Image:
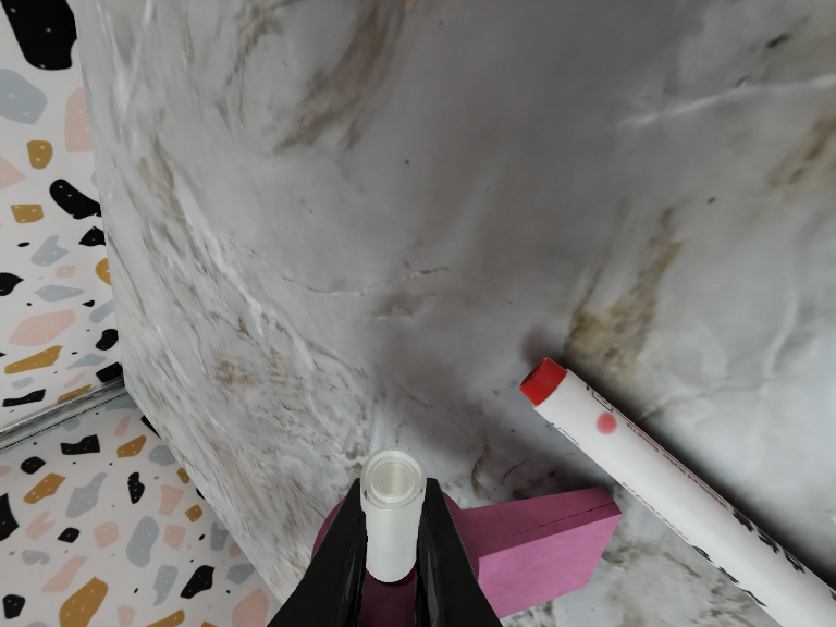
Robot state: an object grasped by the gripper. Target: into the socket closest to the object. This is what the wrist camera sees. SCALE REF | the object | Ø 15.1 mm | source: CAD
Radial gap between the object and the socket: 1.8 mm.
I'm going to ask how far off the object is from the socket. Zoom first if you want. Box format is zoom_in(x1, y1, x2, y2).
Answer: zoom_in(260, 397, 490, 627)
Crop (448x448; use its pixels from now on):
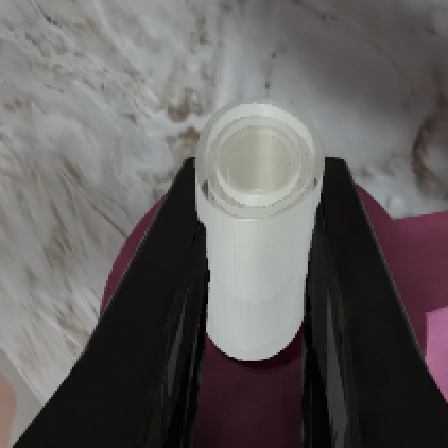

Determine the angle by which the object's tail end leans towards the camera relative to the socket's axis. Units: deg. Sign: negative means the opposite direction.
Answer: +6

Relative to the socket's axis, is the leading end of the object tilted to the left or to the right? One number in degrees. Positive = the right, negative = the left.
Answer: -1

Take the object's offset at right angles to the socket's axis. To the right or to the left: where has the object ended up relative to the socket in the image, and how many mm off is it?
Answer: To the left, 1.7 mm

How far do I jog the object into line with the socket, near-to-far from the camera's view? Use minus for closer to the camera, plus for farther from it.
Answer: +1.5 mm

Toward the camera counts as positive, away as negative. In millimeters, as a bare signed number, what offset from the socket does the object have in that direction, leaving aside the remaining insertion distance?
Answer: 1.5

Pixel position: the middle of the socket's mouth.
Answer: (264, 295)

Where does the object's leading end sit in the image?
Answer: (253, 298)

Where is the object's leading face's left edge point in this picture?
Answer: (200, 300)

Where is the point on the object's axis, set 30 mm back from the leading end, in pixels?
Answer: (257, 183)

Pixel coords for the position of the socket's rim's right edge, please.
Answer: (328, 292)

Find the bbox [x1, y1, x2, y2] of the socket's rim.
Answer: [200, 233, 328, 369]

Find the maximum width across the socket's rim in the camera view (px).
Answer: 137 px

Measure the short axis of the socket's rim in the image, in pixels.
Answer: 127 px

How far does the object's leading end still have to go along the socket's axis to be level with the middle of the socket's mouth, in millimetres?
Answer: 2.3 mm

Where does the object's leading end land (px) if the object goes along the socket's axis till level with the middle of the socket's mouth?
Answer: (253, 307)
